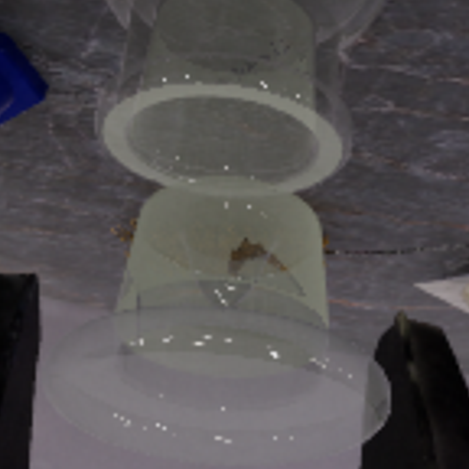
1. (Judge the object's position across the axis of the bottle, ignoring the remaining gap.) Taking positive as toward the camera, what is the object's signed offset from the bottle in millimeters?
+2.8 mm
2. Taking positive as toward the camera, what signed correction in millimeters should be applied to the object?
-2.8 mm
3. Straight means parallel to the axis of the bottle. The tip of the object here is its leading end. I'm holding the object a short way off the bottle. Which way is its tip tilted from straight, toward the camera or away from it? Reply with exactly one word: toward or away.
away
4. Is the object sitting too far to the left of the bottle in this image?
No
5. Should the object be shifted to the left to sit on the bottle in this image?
Yes
